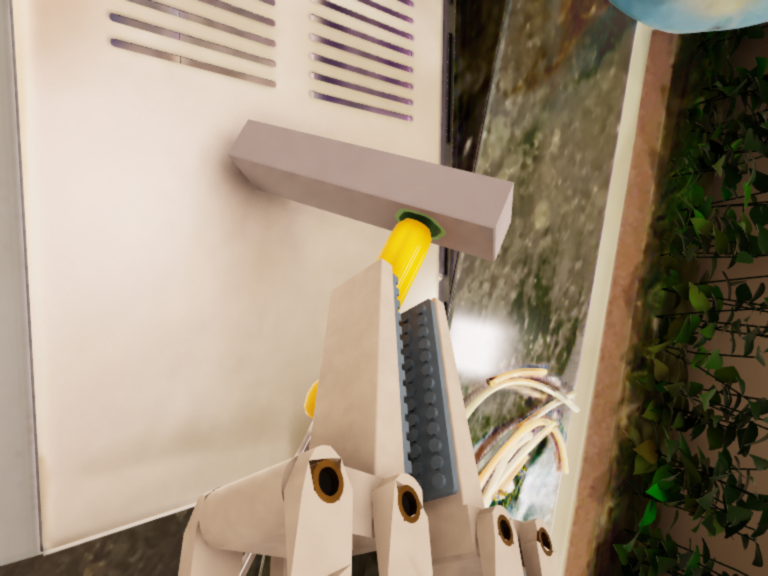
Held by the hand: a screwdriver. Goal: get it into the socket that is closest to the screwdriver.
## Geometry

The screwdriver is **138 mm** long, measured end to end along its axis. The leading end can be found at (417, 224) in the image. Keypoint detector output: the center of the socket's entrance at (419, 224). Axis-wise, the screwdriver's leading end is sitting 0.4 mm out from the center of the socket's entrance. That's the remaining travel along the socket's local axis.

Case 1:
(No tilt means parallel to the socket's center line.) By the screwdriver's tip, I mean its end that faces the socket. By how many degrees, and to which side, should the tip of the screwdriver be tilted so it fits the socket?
2° to the left

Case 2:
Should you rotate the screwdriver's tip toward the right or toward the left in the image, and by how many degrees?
Toward the left, 2°

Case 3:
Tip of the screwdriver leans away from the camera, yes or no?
No

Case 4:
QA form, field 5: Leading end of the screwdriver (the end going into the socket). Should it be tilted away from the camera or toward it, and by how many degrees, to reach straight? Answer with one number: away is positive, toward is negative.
3°

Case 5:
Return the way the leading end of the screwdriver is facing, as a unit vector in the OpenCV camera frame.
[0.45, -0.87, 0.19]

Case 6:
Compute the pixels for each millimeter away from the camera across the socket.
1.3

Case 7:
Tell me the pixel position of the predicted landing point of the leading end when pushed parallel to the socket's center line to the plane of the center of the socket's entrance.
(418, 223)

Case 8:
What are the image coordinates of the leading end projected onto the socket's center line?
(419, 225)
